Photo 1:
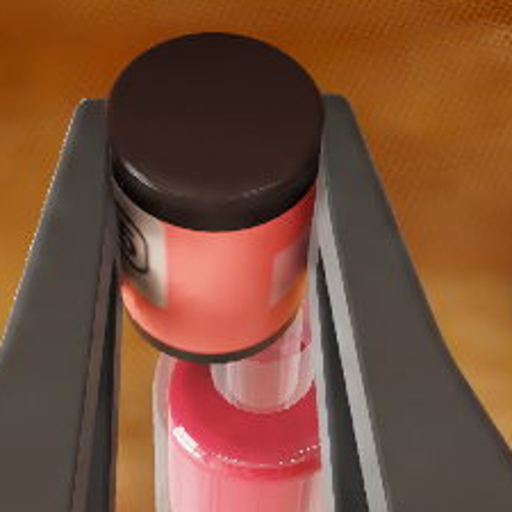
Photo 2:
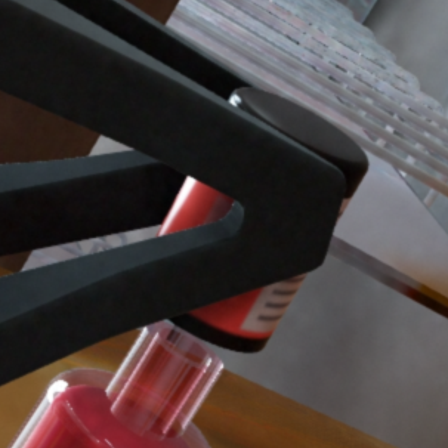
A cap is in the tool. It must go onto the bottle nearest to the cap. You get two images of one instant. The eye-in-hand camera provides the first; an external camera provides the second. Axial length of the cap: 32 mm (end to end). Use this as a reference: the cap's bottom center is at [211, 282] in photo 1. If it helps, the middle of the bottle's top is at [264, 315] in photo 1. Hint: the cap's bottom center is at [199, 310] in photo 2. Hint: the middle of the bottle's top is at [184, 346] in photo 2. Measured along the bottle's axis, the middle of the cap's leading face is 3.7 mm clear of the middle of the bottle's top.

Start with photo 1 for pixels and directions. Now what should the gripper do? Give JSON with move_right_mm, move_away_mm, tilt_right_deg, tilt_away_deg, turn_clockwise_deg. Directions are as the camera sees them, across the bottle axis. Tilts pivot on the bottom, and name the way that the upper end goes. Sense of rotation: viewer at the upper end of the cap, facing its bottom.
{"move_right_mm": 6.3, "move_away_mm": -2.0, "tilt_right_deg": -1, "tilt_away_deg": 4, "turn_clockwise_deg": 0}
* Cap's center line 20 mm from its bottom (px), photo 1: [214, 180]
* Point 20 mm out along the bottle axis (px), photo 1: [269, 209]
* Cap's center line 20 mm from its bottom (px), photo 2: [264, 194]
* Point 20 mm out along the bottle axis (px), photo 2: [257, 230]
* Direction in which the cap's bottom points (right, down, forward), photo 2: [-0.47, 0.83, 0.30]
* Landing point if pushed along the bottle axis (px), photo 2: [186, 331]
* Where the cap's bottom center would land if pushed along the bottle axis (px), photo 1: [212, 301]
